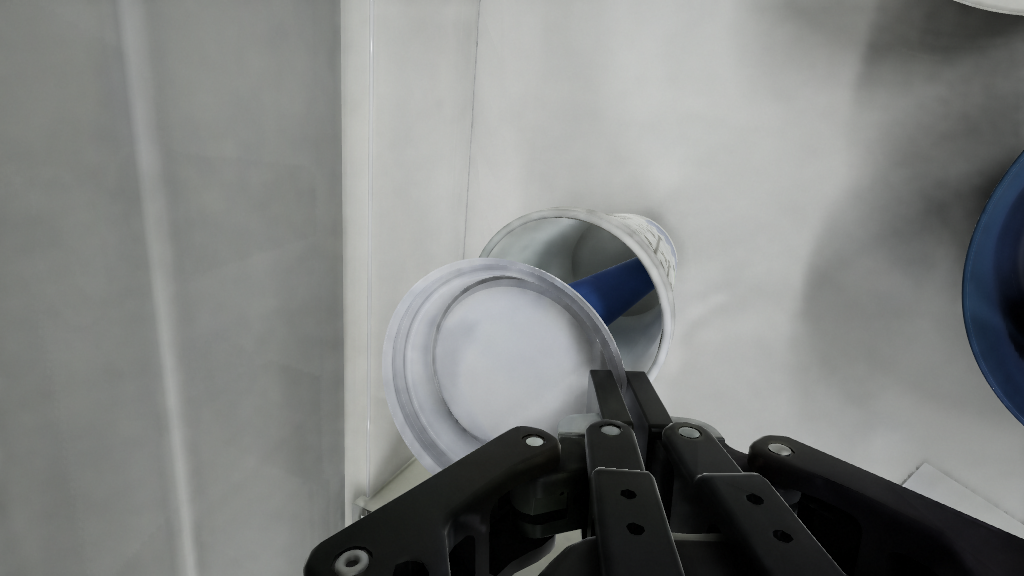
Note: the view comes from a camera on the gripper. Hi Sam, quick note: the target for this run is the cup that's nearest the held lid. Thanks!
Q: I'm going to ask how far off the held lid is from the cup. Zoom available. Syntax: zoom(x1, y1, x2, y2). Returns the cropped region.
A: zoom(300, 96, 780, 576)
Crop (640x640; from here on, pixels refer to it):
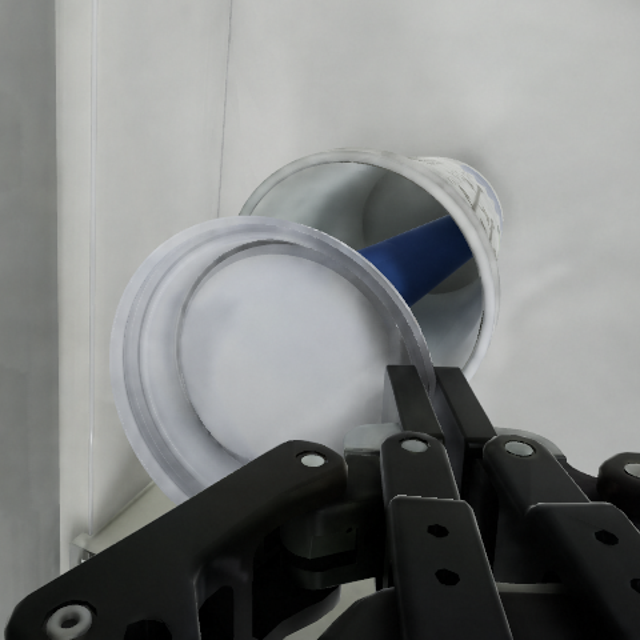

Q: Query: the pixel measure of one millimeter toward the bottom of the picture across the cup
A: 3.0

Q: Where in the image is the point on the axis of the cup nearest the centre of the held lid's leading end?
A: (306, 326)

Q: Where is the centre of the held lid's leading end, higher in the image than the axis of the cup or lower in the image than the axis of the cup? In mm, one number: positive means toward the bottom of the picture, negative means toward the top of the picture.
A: 12.8

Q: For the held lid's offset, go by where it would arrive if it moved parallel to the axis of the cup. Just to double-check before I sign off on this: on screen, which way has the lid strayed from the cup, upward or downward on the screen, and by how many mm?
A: Downward, 12.8 mm

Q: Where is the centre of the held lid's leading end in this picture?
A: (287, 366)

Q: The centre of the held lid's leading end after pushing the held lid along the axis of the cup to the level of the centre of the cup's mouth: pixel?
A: (330, 328)

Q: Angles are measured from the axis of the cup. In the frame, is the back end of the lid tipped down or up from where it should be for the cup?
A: up

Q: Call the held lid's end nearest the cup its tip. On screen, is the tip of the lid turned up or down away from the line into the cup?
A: down

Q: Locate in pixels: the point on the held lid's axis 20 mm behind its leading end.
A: (259, 392)

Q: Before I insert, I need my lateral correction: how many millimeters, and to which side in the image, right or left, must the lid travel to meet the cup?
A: 5.5 mm, right

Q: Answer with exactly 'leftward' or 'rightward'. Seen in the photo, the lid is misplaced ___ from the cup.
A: leftward

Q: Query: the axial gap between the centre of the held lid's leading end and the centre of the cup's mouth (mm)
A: 32.9 mm

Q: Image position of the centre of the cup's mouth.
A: (347, 293)

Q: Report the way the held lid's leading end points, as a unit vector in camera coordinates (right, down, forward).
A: [0.38, -0.19, 0.91]

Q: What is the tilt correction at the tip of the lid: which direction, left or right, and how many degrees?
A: Right, 3.1°

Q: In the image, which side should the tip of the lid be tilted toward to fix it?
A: Right
